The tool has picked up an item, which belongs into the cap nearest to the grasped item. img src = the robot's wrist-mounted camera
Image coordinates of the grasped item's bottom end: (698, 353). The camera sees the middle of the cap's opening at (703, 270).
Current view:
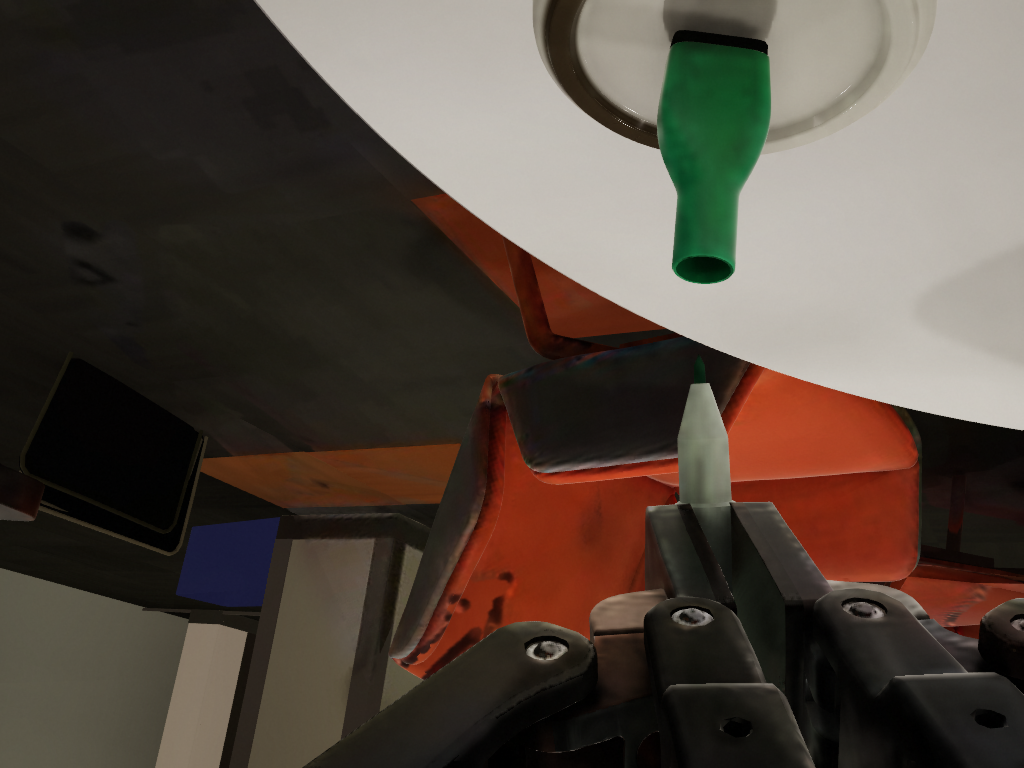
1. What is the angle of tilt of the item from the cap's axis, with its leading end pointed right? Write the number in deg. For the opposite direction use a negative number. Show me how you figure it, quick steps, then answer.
Leading end at (698, 353)
20 mm back along its center line: (704, 473)
If it were straight, that would be at (691, 467)
The difference has a component of 13.7 px right
At about 6.26 px/mm, that's 13.7 / 6.26 = 2.2 mm
Its back end leans asin(2.2 / 20) = 6° that way, so its leading end points left
=> -6

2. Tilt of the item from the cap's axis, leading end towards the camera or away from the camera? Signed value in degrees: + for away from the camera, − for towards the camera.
-23
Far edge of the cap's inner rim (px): (702, 282)
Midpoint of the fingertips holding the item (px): (706, 558)
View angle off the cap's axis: 61°
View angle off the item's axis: 89°
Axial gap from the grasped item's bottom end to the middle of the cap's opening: 16.0 mm
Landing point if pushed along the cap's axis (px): (704, 268)
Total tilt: 24°
